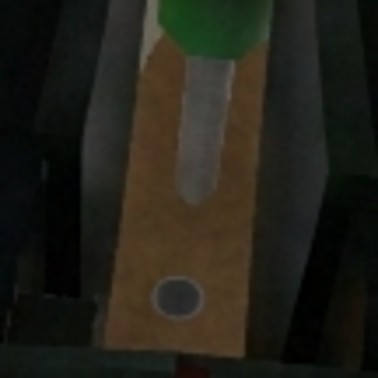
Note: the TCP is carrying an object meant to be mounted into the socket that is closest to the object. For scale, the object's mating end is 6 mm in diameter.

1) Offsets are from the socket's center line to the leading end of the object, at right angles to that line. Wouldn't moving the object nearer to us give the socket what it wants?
Yes
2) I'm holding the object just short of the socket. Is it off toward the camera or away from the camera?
It's off away from the camera.
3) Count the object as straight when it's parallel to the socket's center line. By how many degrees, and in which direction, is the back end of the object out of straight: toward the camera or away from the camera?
10°, toward the camera
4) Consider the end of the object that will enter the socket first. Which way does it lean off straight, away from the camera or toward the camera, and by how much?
Away from the camera, 10°
